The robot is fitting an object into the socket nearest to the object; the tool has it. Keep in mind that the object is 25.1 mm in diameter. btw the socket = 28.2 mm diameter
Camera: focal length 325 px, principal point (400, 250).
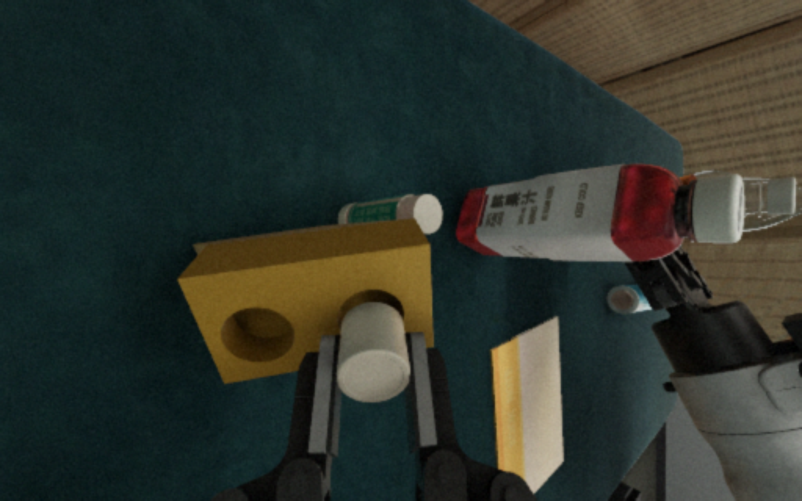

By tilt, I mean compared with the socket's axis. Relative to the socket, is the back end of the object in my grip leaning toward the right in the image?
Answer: No
